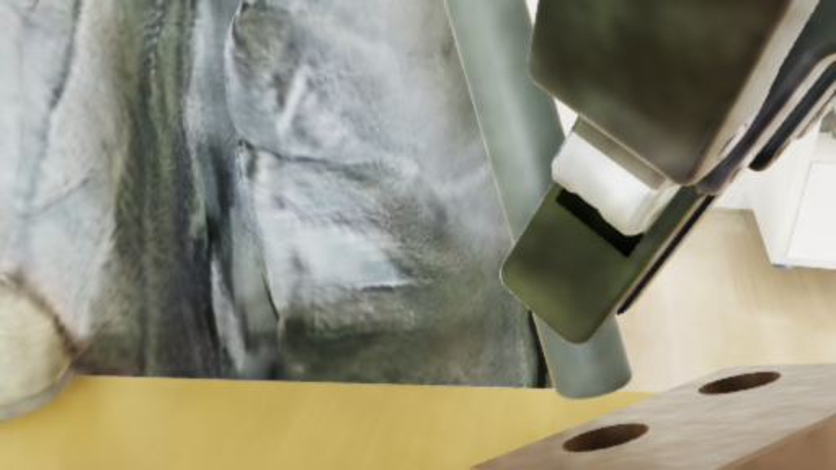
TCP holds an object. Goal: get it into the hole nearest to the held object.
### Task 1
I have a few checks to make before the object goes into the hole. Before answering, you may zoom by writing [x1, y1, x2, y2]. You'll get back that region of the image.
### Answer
[330, 20, 780, 470]
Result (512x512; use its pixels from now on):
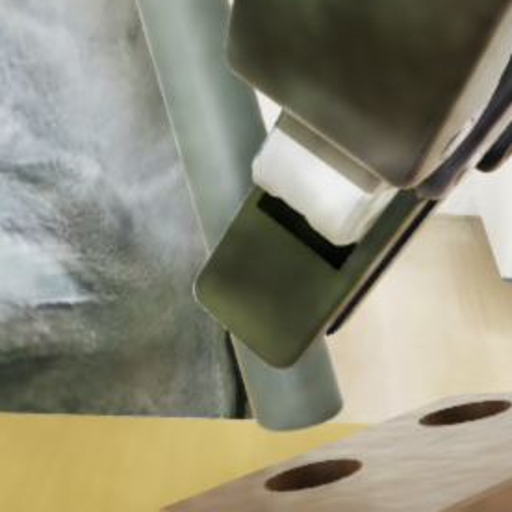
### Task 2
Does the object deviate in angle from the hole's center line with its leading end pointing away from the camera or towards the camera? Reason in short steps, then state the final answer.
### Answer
Leading end at (301, 419)
50 mm back along its center line: (224, 149)
If it were straight, that would be at (221, 153)
The difference has a component of 4.8 px towards the camera
At about 1.01 px/mm, that's 4.8 / 1.01 = 4.8 mm
Its tail end leans asin(4.8 / 50) = 6° that way, so its leading end points away from the camera
Answer: Away
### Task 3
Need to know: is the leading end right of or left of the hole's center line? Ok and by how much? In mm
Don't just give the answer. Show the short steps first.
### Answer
Leading end at (301, 419), hole at (312, 474)
Gap along the axis ≈ 9.2 mm
Pushed straight in, it lands at (317, 471)
Its miss has a component of 5.8 px right
Scale that way ≈ 5.81 px/mm
Offset = 5.8 / 5.81 = 1.0 mm
Answer: Right, 1.0 mm
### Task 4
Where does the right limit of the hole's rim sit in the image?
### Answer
(362, 462)
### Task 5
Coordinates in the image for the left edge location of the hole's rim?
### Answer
(263, 486)
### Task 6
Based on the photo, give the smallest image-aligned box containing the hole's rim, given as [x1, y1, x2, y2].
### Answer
[264, 459, 362, 491]
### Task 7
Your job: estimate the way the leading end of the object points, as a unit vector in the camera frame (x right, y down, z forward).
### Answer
[0.27, 0.96, -0.02]
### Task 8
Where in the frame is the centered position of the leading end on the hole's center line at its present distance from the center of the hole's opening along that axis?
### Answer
(296, 422)
